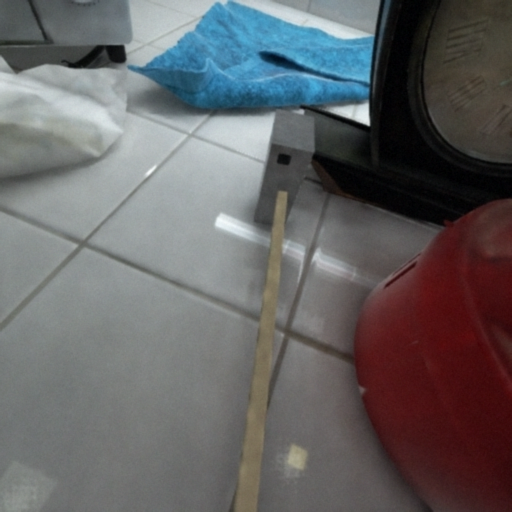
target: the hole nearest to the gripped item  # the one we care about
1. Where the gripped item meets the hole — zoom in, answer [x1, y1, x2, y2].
[230, 140, 370, 280]
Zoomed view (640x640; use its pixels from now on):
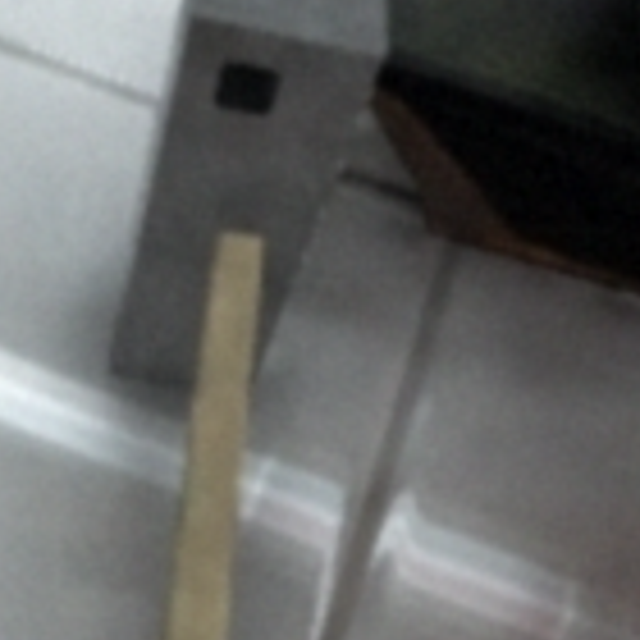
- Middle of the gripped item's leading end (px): (238, 250)
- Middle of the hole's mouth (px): (247, 89)
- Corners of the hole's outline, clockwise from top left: (223, 59), (283, 72), (269, 118), (211, 105)
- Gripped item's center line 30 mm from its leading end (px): (208, 505)
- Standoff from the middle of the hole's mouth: 17.9 mm
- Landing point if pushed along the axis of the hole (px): (249, 128)
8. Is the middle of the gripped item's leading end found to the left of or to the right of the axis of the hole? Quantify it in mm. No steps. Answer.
Right, 0.6 mm
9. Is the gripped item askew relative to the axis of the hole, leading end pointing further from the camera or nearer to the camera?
Further
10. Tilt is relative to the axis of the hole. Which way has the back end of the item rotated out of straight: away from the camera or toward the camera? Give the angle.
Toward the camera, 2°
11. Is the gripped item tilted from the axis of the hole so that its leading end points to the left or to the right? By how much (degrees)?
Right, 1°
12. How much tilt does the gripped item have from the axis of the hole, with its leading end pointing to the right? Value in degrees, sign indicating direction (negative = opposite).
1
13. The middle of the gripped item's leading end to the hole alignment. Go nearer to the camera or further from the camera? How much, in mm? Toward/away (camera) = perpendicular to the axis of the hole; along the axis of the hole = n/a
Nearer, 4.6 mm
